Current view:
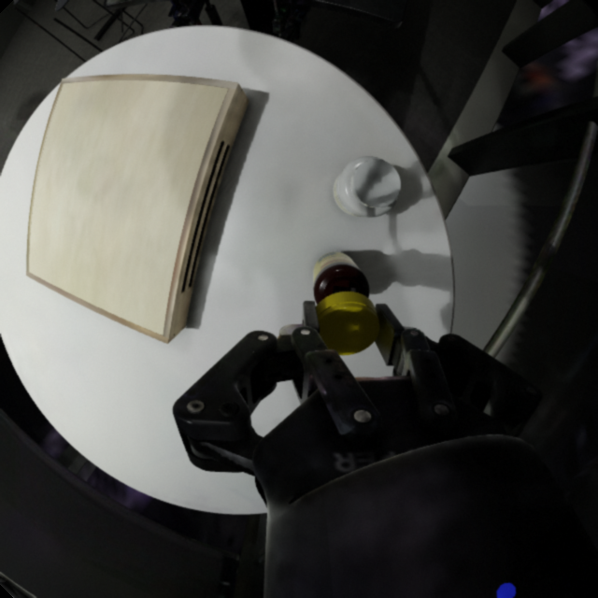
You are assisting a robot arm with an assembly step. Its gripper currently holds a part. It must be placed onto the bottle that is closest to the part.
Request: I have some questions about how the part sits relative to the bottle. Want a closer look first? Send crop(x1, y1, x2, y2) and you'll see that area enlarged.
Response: crop(290, 240, 440, 390)
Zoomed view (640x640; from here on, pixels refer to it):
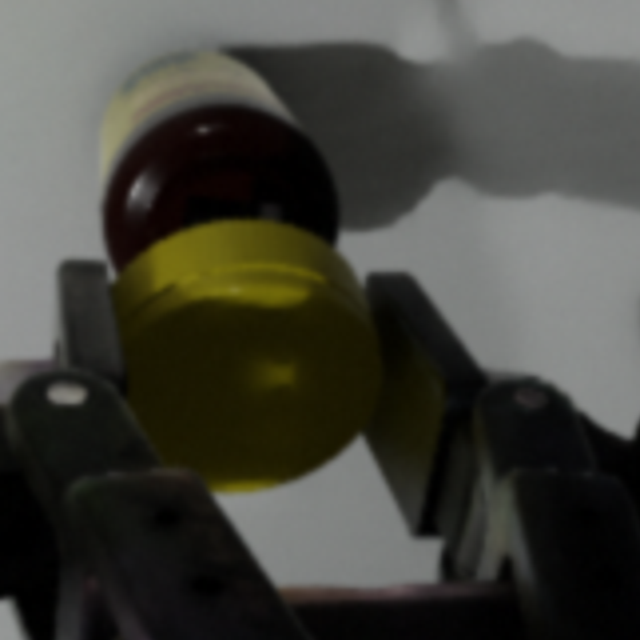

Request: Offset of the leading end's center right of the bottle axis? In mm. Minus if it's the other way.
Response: -4

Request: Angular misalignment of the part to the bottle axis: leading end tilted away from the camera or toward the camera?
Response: toward

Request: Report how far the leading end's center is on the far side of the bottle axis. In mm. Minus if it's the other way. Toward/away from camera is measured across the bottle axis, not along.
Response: -9

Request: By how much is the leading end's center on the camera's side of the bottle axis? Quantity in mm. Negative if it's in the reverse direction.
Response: 9

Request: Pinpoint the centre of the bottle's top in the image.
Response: (233, 253)

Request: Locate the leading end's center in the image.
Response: (231, 331)

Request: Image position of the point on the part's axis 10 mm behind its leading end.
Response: (240, 378)

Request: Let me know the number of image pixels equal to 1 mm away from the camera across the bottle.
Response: 4.9

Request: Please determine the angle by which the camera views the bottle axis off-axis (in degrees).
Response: 18.4°

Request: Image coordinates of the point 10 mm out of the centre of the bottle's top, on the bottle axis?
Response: (238, 269)

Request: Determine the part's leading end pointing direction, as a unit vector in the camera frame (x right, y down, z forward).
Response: [-0.01, -0.60, 0.80]

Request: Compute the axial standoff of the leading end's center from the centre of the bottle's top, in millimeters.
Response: 61 mm

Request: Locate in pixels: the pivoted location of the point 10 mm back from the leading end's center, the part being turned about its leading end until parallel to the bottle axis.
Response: (239, 357)

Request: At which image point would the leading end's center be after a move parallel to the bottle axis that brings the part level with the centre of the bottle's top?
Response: (198, 217)
